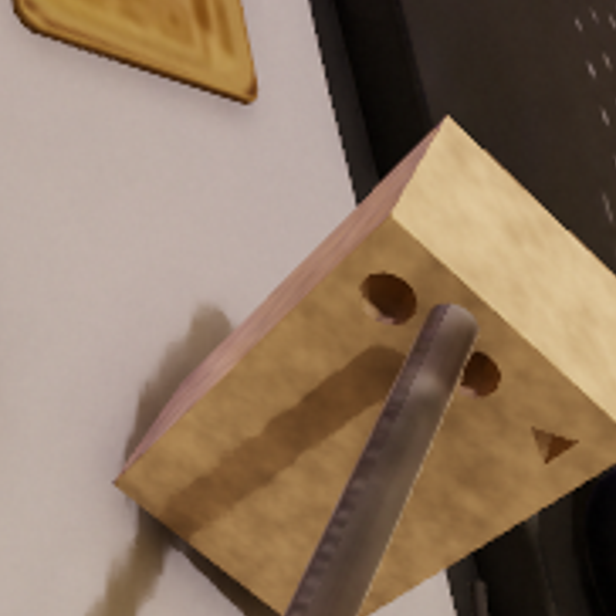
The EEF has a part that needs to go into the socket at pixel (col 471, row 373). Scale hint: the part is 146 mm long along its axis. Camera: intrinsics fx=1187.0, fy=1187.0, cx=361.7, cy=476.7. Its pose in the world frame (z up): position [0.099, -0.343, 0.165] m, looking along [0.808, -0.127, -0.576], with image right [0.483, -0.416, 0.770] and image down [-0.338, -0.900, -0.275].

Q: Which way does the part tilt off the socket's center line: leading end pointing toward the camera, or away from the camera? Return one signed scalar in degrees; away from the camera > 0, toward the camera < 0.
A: -8.1
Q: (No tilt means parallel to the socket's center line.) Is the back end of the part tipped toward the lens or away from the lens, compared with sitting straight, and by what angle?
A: Away from the lens, 8.1°
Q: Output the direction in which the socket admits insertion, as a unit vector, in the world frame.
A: [0.93, 0.37, 0.00]
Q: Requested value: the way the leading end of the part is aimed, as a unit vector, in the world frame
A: [0.89, 0.44, 0.12]
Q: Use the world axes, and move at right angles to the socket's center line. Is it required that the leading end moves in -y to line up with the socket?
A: yes
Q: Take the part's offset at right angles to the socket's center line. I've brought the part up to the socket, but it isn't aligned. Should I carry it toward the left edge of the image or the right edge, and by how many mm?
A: The right edge, 5.2 mm
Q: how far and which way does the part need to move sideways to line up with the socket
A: 5.2 mm right
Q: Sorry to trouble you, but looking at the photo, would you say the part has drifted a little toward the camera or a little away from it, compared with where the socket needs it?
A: toward
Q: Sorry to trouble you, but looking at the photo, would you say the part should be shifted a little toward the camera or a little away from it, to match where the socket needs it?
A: away
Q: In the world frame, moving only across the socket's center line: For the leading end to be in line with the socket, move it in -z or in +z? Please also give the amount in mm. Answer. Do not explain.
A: 4.7 mm -z
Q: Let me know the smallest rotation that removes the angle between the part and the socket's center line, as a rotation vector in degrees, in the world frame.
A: [-2, 6, -5]
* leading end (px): x=452, y=325
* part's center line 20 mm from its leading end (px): x=407, y=423
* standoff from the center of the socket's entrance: 4.2 mm
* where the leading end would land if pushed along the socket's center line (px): x=459, y=308
